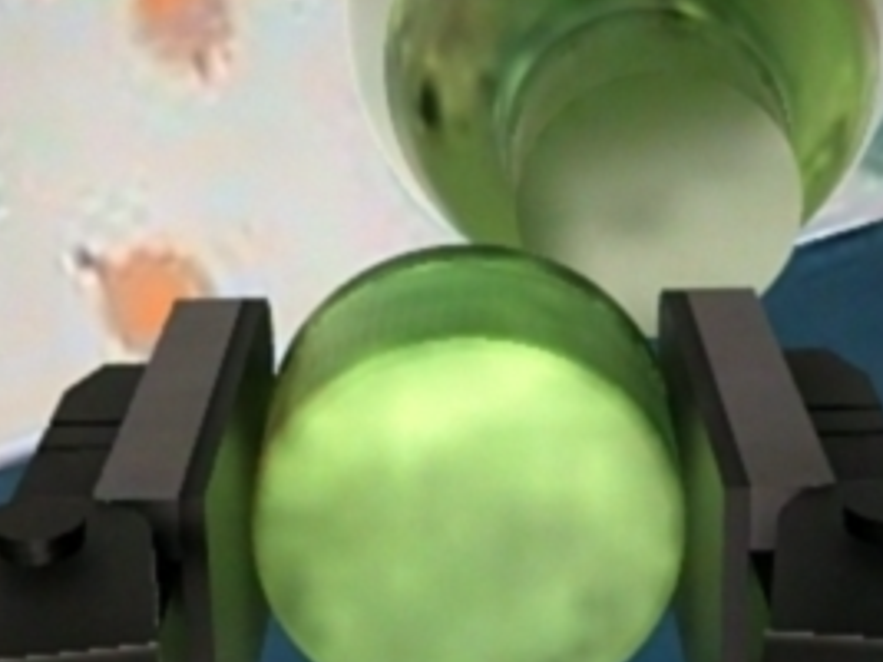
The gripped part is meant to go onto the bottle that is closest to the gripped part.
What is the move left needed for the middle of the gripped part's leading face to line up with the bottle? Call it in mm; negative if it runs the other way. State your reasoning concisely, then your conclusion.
Leading end at (469, 431), bottle at (658, 207)
Gap along the axis ≈ 30.7 mm
Pushed straight on, it lands at (474, 266)
Its miss has a component of 188.2 px left
Scale that way ≈ 11.31 px/mm
Offset = 188.2 / 11.31 = 16.6 mm
Final answer: -16.6

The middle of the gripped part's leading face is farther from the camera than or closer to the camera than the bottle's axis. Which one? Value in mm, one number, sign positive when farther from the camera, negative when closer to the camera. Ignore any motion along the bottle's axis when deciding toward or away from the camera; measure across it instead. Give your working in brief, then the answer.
Leading end at (469, 431), bottle at (658, 207)
Gap along the axis ≈ 30.7 mm
Pushed straight on, it lands at (474, 266)
Its miss has a component of 44.9 px farther from the camera
Scale that way ≈ 10.4 px/mm
Offset = 44.9 / 10.4 = 4.3 mm
Final answer: +4.3

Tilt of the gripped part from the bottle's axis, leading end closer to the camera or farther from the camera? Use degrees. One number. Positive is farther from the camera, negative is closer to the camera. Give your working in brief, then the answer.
If it were straight, the gripped part would be seen about 28° from end-on
It's seen about 25° from end-on
Its rear end leans 28 - 25 = 3° closer to the camera, so its leading end points farther from the camera
Final answer: +3

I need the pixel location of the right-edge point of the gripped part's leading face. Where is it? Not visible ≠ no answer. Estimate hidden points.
(671, 416)

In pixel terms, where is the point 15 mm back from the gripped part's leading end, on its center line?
(468, 526)

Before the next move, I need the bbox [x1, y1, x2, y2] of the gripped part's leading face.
[268, 242, 670, 610]

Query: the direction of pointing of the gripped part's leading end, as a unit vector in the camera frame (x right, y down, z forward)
[0.01, -0.31, 0.95]

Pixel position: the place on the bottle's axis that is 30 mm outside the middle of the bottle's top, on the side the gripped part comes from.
(687, 360)
